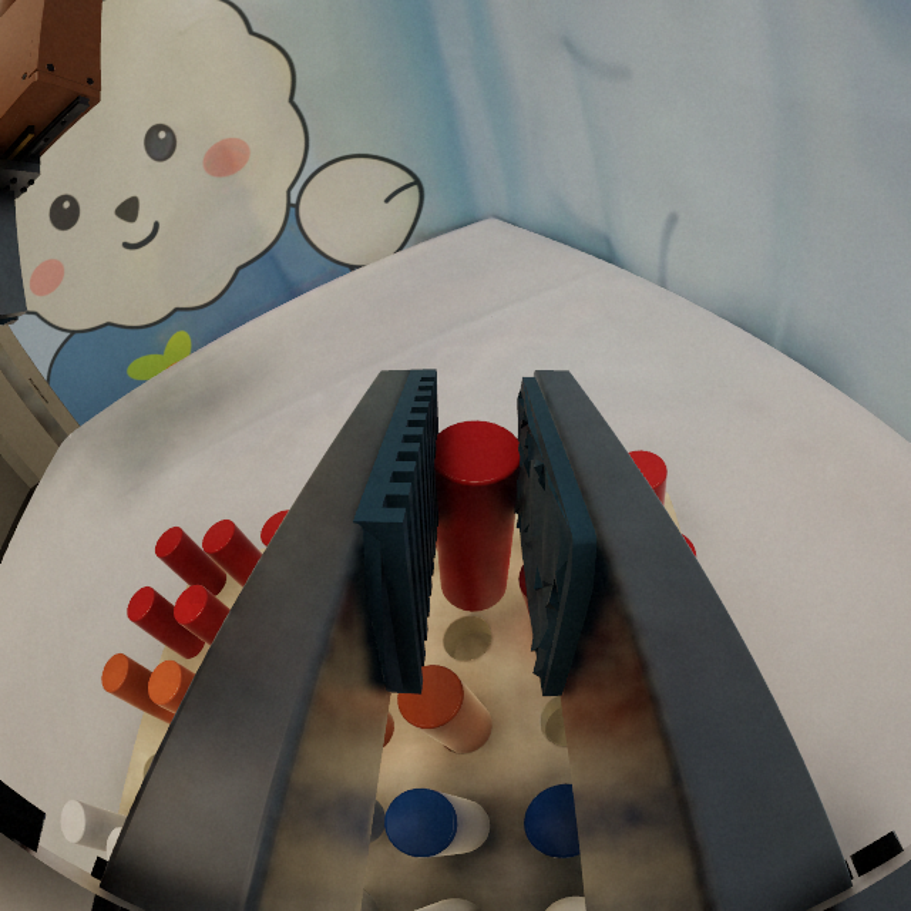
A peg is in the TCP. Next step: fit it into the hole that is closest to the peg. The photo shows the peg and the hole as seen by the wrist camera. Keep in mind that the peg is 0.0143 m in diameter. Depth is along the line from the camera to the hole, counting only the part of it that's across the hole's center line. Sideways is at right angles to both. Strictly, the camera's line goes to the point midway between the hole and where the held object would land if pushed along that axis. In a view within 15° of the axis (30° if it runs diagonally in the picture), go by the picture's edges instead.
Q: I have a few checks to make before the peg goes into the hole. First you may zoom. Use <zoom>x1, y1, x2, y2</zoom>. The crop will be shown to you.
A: <zoom>330, 430, 640, 740</zoom>
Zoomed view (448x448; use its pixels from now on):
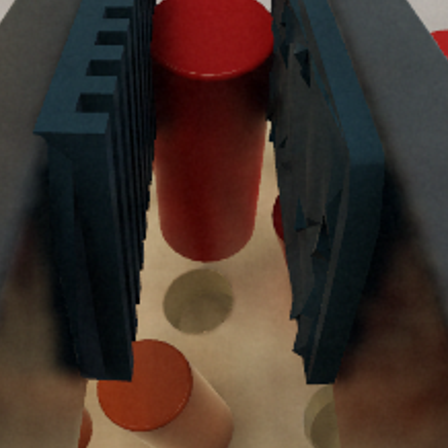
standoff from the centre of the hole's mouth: 0.0322 m
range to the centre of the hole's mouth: 13.4 cm
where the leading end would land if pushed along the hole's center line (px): (247, 303)
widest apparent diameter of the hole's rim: 72 px
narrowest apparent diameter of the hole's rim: 62 px
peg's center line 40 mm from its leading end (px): (210, 29)
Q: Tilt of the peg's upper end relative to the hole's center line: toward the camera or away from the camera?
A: toward
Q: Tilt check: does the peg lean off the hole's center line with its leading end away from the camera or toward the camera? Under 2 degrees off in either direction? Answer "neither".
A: away
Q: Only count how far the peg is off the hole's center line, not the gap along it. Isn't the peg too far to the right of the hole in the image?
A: Yes
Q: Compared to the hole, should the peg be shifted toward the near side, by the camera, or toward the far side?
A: Toward the far side, 6.1 mm.
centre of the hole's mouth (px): (197, 300)
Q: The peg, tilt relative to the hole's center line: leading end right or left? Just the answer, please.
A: left
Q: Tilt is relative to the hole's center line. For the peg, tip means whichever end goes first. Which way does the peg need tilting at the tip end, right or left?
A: Right
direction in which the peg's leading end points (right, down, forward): [0.02, 0.72, 0.69]
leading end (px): (207, 222)
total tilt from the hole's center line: 14 degrees
